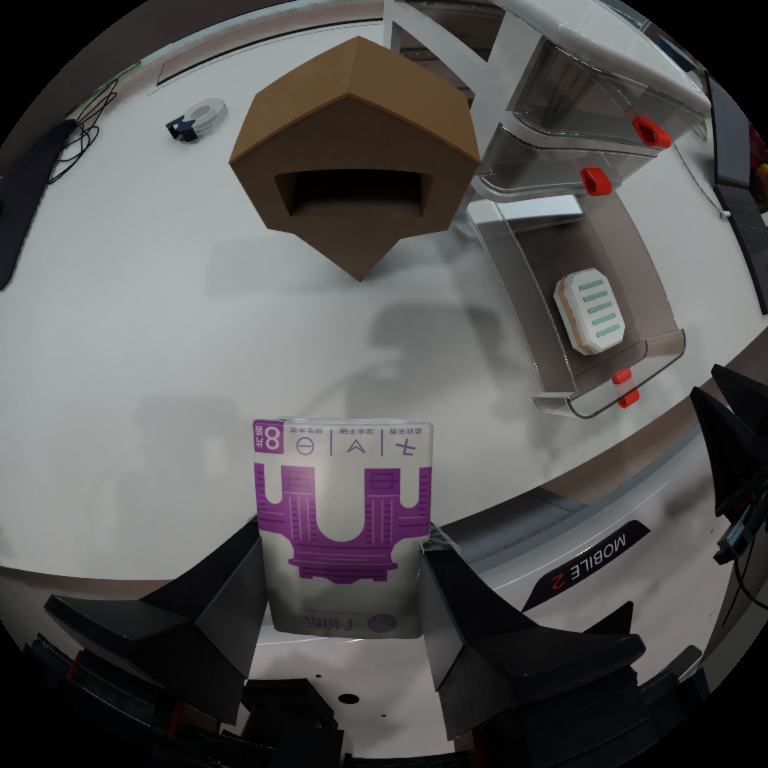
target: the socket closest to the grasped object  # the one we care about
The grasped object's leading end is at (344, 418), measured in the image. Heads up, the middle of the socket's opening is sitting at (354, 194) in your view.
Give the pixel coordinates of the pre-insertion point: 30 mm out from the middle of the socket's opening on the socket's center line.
(349, 267)

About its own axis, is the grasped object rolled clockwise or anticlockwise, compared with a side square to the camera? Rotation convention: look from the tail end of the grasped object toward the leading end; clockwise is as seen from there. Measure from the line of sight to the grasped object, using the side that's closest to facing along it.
anticlockwise

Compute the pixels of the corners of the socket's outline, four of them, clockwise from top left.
(271, 173), (435, 173), (422, 218), (290, 217)

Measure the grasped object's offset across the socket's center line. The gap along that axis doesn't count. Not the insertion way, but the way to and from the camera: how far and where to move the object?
3 mm closer to the camera

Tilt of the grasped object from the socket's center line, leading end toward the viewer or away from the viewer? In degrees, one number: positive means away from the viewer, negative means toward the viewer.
1.0

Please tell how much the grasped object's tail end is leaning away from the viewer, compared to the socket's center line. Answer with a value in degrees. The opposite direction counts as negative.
-1.0

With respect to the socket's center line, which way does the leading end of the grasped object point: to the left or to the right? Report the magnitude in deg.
left, 0.6°

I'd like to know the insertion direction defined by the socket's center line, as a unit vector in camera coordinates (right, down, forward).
[0.02, -1.00, 0.04]

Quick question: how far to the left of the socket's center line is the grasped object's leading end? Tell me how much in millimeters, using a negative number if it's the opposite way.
0

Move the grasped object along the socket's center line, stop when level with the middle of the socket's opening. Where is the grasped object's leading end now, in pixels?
(353, 199)

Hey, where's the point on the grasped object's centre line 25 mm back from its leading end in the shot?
(344, 495)

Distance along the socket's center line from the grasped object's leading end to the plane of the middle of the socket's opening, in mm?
79 mm

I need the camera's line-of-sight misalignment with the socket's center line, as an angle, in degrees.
52.9°
